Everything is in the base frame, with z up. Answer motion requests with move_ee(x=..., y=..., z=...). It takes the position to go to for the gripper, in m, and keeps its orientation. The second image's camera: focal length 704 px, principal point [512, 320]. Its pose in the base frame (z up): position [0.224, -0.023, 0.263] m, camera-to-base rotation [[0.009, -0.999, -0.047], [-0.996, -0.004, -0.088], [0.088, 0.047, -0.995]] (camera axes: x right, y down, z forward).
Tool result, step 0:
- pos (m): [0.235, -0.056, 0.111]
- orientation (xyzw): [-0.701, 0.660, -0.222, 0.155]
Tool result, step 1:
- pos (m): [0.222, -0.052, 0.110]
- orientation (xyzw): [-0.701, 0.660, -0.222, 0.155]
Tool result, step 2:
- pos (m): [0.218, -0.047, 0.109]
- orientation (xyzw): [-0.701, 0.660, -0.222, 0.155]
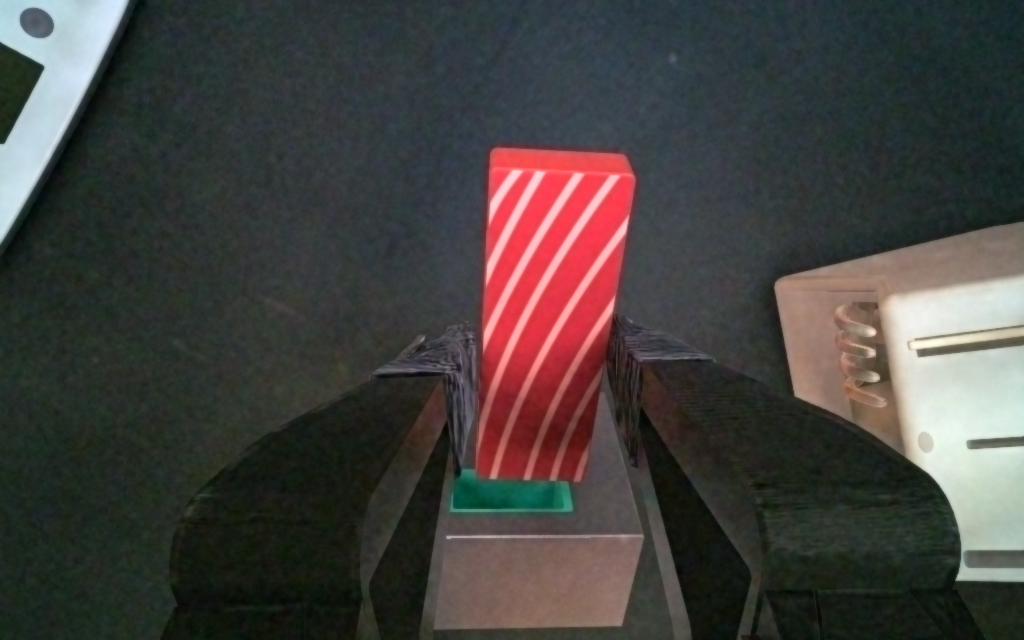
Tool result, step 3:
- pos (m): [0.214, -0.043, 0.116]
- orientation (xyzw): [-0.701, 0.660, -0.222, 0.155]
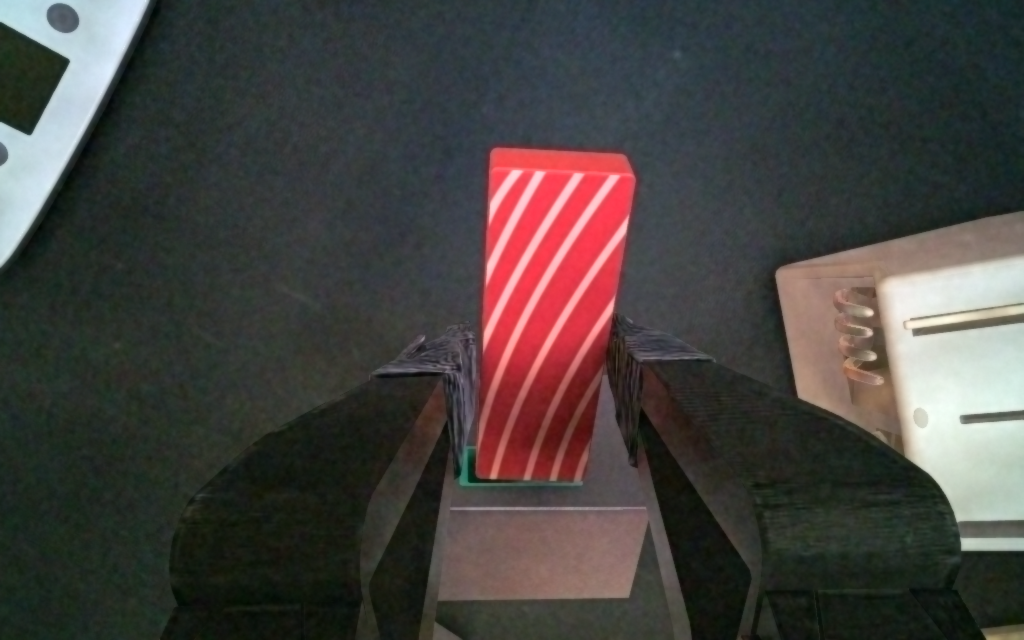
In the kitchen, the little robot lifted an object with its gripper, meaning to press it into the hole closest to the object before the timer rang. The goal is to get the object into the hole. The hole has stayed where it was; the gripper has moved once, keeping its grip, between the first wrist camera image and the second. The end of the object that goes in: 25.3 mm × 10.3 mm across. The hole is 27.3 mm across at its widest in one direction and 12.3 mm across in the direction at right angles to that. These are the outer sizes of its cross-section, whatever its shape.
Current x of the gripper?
0.214

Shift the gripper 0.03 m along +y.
move_ee(x=0.214, y=-0.013, z=0.116)

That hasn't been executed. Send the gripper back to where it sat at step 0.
move_ee(x=0.235, y=-0.056, z=0.111)
